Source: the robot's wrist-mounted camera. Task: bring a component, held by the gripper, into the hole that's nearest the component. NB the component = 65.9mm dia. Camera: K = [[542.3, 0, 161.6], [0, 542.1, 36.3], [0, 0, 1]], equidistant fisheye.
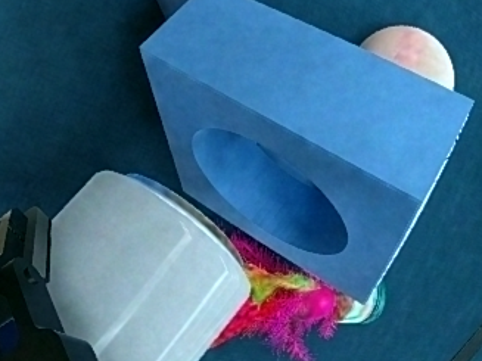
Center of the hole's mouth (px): (266, 196)
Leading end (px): (183, 221)
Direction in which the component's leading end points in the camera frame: [0.63, -0.64, 0.44]
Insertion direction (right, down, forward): [0.65, -0.62, 0.44]
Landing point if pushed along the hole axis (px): (237, 159)
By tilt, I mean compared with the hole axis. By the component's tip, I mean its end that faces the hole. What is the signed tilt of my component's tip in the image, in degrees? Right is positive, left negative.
-2°
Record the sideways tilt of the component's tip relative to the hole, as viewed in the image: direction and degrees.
Left, 2°
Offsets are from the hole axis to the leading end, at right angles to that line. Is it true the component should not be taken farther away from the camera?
No
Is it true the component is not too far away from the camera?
Yes
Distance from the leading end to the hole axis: 20 mm
